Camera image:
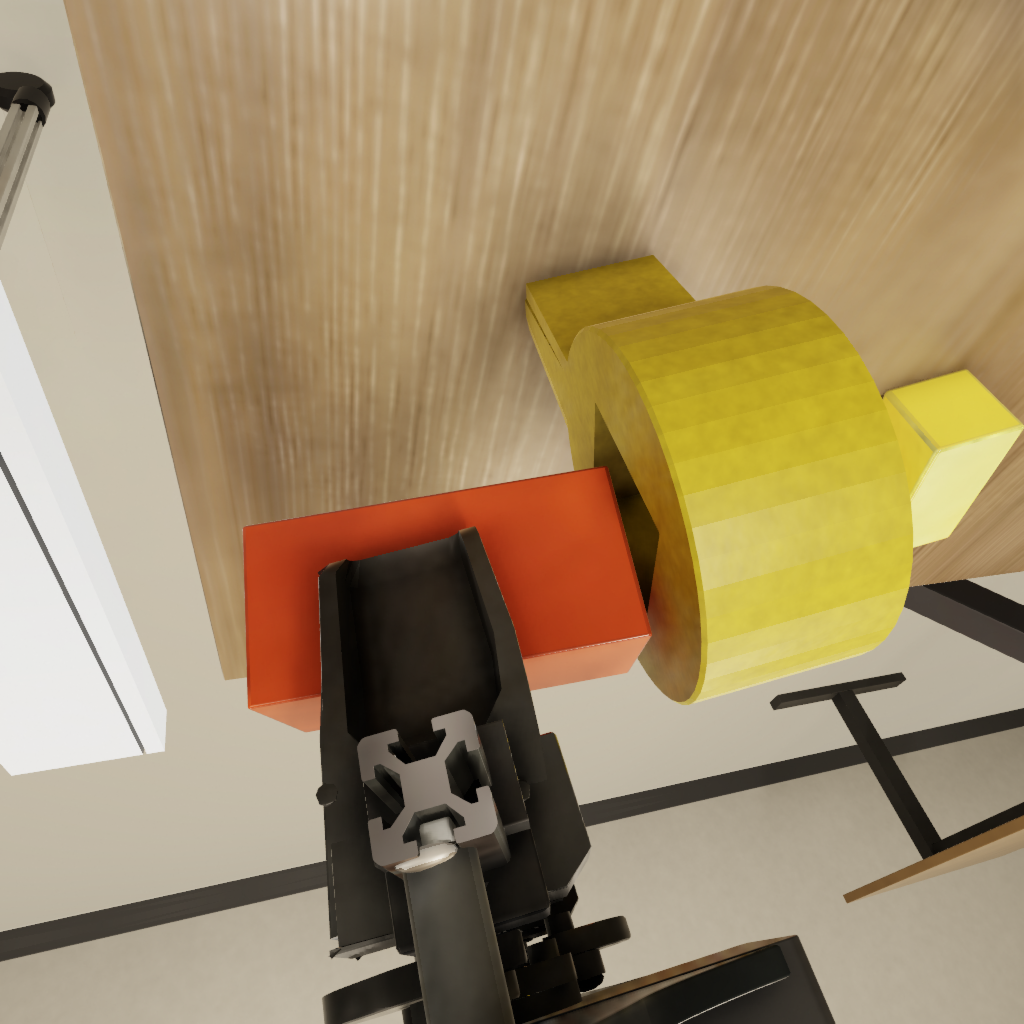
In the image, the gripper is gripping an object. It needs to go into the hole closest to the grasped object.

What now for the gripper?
Tilt the object's tail end 5 degrees toward the bottom of the picture and 2 degrees toward the viewer, pivoting on its leading end. Turn it 14 degrees anticlockwise, as seen from its tail end. Move the object 0.97 cm toward the top of the picture and 0.19 cm away from the viewer. Then guide it straight in.
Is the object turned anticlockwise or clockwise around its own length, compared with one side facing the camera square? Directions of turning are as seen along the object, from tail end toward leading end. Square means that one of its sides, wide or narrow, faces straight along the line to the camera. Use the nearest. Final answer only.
Anticlockwise
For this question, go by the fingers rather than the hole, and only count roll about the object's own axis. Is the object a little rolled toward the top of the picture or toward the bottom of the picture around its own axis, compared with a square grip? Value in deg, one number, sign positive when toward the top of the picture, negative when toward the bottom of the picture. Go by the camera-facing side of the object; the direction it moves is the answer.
-9
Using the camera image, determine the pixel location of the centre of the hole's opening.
[620, 517]
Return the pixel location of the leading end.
[619, 574]
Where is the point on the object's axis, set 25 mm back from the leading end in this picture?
[478, 599]
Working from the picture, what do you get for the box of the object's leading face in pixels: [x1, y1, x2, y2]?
[594, 463, 653, 674]
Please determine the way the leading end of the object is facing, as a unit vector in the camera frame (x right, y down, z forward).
[0.98, -0.17, 0.05]
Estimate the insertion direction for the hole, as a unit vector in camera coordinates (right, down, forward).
[0.96, -0.25, 0.09]
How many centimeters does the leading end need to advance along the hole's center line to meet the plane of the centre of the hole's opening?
0.35 cm
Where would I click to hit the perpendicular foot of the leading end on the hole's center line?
[602, 522]
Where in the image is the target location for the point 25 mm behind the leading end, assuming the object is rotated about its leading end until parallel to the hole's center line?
[481, 611]
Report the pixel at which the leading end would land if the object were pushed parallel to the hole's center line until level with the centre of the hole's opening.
[638, 569]
